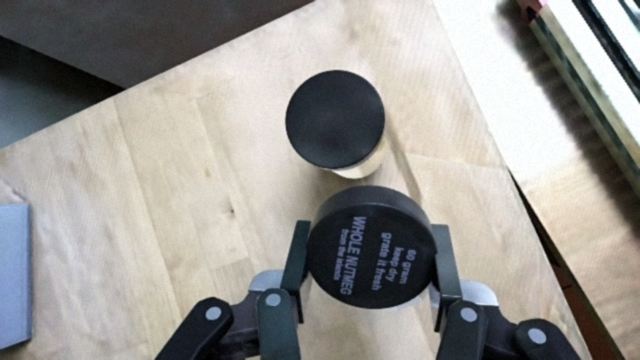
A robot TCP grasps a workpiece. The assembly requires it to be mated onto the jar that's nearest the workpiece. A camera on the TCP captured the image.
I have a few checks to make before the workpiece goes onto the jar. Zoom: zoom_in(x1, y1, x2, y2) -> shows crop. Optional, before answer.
zoom_in(210, 80, 490, 360)
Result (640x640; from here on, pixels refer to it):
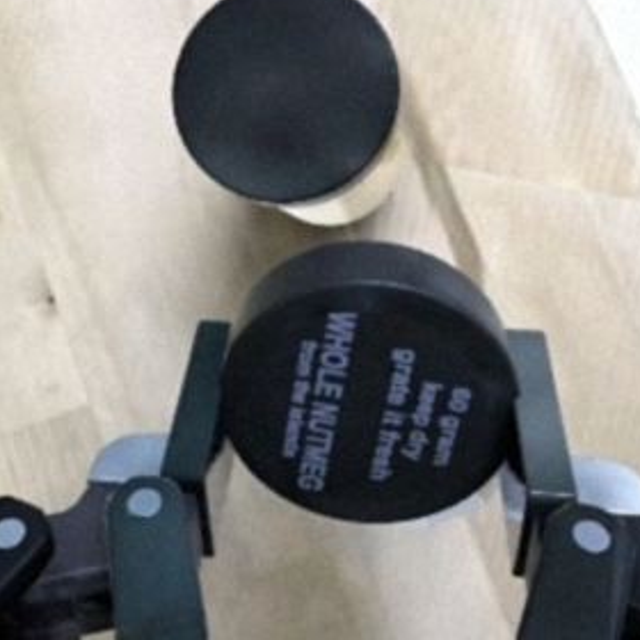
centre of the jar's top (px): (409, 413)
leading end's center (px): (366, 365)
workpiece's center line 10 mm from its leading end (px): (366, 399)
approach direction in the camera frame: [0.19, 0.06, 0.98]
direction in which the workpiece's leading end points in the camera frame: [0.11, -0.45, 0.89]
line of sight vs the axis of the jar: 8°

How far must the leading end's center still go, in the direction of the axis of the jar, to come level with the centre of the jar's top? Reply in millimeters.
Can't tell exactly from nearly end-on: probably 4 to 24 mm. A side view would settle it.
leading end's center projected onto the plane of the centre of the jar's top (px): (372, 357)
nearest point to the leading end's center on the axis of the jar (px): (407, 427)
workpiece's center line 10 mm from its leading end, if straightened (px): (362, 369)

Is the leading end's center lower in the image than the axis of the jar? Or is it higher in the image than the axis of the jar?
higher

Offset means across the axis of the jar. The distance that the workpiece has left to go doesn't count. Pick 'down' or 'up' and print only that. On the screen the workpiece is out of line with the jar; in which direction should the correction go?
down

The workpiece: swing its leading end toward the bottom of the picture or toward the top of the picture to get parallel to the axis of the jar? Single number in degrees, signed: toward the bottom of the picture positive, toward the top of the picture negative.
31

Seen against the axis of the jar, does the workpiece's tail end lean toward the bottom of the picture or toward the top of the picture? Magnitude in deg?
down, 31°
